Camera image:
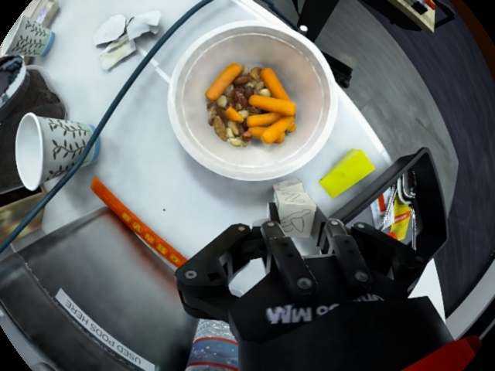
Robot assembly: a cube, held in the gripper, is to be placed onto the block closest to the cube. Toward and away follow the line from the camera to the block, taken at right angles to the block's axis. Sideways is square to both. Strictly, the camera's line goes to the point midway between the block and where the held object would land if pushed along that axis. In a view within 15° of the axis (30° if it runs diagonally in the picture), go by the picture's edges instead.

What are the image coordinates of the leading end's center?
(288, 206)
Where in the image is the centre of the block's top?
(292, 199)
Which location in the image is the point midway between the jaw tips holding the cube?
(290, 213)
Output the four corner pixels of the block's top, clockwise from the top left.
(274, 190), (302, 182), (309, 208), (281, 216)
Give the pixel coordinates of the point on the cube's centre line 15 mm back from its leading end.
(291, 213)
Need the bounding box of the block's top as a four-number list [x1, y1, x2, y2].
[274, 182, 309, 216]
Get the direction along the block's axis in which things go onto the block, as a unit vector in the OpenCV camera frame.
[0.05, -0.22, 0.97]
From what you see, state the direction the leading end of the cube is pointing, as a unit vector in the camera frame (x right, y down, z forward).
[0.02, -0.30, 0.95]
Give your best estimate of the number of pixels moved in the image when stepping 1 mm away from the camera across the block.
0.9
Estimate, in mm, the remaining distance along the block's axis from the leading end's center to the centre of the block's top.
Unclear at this size: about 18 to 40 mm. A closer look would settle it.
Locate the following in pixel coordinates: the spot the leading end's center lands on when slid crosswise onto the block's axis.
(296, 207)
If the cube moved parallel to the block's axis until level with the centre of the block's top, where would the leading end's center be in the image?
(285, 199)
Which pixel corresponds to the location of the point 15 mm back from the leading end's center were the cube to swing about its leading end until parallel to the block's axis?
(291, 212)
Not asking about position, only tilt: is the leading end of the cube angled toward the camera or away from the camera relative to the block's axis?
Toward
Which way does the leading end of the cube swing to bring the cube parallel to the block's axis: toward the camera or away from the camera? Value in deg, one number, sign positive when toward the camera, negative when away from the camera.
-5
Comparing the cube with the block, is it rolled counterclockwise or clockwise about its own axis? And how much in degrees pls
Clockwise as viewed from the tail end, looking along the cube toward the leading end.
Clockwise, 22°
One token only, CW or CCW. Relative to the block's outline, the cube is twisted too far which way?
CW
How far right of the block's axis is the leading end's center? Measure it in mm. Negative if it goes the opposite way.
-6.0
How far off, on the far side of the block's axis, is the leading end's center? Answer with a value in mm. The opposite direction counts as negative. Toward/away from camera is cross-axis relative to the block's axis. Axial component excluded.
-4.3
